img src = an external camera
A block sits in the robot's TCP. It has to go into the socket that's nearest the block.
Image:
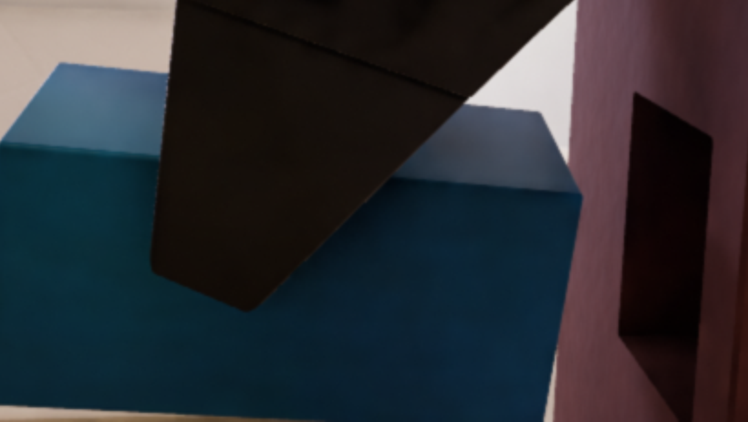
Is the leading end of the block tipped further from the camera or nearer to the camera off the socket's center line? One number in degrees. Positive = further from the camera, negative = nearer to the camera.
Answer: 1.1
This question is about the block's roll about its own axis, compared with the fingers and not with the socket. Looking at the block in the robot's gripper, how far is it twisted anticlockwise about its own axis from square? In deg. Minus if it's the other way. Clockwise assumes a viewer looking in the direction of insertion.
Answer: -2.7
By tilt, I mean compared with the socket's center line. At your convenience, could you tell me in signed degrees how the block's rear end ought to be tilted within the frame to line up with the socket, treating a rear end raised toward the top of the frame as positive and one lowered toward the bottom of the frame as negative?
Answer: -4.3°
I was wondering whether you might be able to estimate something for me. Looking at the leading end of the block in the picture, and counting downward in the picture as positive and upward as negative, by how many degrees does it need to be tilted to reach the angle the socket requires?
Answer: -4.3°
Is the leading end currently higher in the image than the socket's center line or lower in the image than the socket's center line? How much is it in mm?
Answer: 1.6 mm lower
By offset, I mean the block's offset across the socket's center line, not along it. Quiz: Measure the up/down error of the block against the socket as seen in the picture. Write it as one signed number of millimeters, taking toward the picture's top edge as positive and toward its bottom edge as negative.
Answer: -1.6 mm
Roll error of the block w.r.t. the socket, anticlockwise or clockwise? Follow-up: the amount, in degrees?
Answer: 8.6 degrees clockwise
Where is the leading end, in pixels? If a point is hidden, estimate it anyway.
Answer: (542, 262)
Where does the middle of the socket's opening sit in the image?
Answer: (659, 248)
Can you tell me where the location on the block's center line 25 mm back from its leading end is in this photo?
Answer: (332, 246)
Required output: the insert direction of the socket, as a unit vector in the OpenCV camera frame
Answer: [0.98, 0.03, 0.20]
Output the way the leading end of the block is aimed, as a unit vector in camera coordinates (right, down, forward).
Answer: [0.97, 0.10, 0.20]
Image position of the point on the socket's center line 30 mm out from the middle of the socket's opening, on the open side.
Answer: (414, 248)
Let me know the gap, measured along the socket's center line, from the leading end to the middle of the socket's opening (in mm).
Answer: 14.5
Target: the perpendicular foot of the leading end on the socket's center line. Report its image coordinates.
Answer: (543, 248)
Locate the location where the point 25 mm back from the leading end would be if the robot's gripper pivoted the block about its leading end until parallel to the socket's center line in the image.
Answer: (331, 262)
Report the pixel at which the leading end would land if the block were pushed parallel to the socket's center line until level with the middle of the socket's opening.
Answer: (659, 262)
